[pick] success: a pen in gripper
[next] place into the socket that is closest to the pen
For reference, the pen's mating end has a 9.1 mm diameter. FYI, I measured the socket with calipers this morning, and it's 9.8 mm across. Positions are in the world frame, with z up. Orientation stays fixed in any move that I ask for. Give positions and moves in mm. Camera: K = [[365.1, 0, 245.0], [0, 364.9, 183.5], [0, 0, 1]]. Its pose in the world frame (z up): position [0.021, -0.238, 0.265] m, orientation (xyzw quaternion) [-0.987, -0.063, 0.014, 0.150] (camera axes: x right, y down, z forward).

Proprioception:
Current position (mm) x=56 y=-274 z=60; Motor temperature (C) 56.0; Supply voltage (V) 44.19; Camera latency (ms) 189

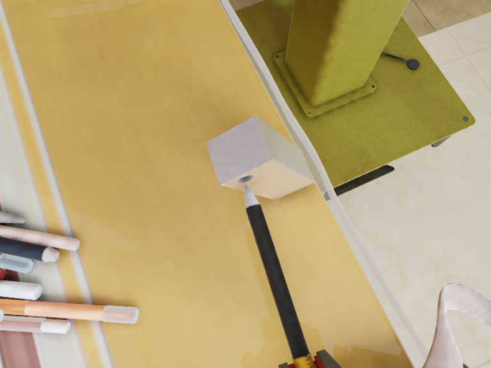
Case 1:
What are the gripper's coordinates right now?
x=56 y=-274 z=60

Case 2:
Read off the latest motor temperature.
56.0 C

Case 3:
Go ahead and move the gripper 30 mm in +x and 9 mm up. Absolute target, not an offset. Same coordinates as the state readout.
x=86 y=-274 z=69
